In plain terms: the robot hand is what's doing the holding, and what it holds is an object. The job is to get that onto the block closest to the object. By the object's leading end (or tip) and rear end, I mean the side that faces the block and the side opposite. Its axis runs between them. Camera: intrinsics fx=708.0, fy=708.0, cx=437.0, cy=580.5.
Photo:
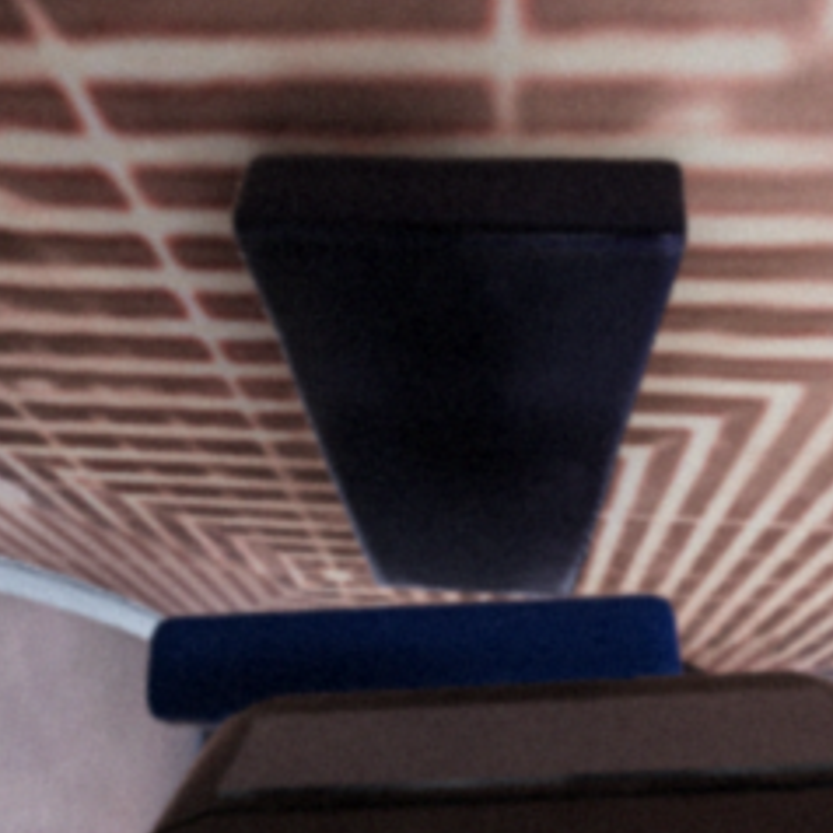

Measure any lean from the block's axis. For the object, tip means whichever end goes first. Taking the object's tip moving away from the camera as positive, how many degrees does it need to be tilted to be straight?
7°
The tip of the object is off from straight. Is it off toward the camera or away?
toward
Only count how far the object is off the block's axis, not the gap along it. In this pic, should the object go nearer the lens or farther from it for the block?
Farther
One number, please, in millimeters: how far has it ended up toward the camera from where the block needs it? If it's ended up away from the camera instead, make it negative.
+4.4 mm
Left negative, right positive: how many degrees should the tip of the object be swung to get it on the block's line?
8°
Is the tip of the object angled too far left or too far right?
Too far left
